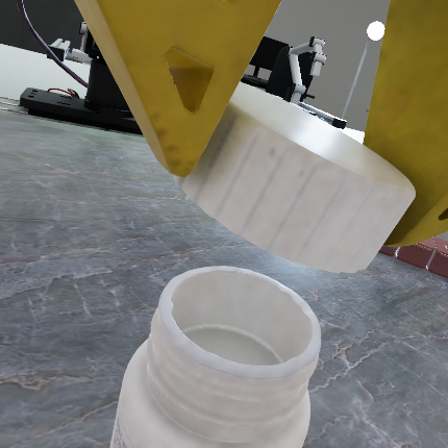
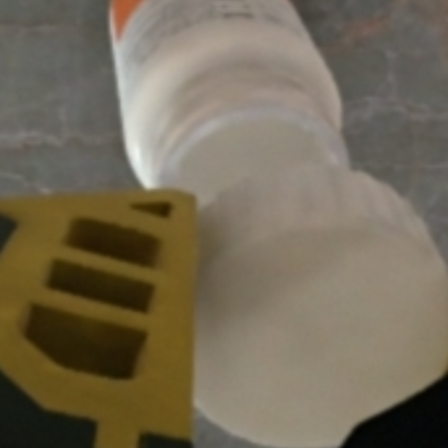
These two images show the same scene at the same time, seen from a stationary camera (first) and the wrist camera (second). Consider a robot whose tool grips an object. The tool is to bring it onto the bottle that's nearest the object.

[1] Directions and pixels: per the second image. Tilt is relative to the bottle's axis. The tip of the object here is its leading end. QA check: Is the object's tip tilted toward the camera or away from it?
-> The tip is tilted 10° away from the camera.
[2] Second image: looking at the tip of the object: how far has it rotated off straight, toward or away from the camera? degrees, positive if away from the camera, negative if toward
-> +10°
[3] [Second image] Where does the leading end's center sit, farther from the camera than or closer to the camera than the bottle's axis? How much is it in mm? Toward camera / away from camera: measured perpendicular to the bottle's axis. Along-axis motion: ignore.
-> closer, 0.3 mm
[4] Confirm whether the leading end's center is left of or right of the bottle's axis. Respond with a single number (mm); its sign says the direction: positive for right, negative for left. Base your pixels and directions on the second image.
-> 2.7
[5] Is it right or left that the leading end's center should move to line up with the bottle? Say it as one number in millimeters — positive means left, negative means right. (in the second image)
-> 2.7
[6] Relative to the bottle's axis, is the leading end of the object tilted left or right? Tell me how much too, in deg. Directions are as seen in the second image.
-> right, 3°
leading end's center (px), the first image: (273, 198)
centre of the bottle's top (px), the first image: (243, 309)
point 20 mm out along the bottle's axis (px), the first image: (269, 228)
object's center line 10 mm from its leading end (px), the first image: (299, 152)
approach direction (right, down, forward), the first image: [-0.28, 0.91, 0.32]
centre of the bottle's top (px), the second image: (256, 194)
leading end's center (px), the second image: (303, 286)
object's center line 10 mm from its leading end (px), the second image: (311, 322)
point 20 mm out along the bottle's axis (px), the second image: (278, 264)
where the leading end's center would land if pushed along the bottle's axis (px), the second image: (269, 188)
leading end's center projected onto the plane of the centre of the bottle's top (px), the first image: (237, 315)
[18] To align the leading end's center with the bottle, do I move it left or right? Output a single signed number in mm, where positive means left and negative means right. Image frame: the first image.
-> -0.9
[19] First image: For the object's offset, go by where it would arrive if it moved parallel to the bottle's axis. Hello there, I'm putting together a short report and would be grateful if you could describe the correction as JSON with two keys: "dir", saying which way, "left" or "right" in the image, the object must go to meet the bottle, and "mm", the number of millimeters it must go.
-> {"dir": "right", "mm": 0.9}
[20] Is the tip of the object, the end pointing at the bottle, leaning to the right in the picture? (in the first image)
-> No
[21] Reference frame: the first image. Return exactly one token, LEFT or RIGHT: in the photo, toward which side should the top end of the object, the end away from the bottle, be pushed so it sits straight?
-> LEFT
